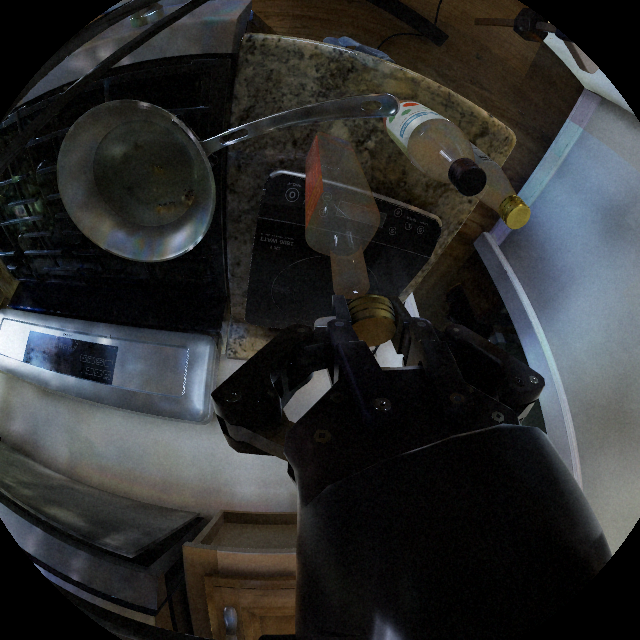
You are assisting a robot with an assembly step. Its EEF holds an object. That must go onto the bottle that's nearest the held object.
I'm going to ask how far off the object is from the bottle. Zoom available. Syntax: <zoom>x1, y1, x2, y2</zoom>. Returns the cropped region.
<zoom>320, 230, 450, 360</zoom>
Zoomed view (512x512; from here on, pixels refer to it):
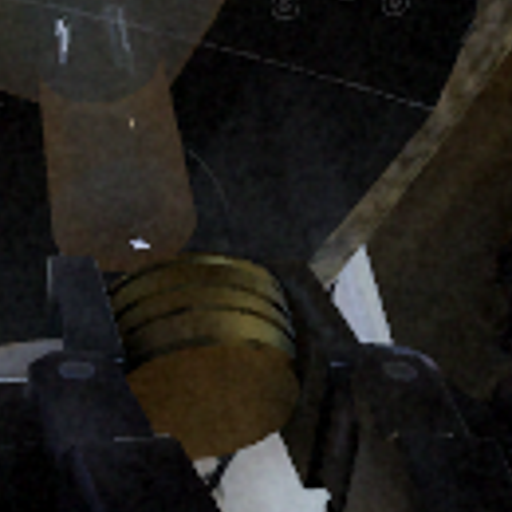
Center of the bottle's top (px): (124, 227)
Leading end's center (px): (188, 320)
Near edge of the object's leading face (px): (180, 253)
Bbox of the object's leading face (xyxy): [90, 251, 285, 379]
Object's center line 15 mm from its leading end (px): (201, 398)
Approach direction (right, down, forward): [-0.04, -0.84, 0.54]
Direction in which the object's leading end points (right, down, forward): [-0.01, -0.79, 0.62]
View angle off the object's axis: 51°
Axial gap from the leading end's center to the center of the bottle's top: 22.6 mm
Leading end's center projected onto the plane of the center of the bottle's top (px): (169, 210)
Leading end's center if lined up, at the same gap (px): (140, 337)

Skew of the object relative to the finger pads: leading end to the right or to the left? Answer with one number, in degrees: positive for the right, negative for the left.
0

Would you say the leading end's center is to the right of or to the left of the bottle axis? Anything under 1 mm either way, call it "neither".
Right

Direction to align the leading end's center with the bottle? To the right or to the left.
Left

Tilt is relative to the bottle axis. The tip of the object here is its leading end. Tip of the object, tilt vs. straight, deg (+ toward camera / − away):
-6°

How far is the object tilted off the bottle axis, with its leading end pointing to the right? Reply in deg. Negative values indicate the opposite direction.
0

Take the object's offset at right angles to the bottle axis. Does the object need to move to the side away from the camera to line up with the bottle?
Yes

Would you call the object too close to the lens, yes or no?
Yes
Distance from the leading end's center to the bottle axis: 8.4 mm
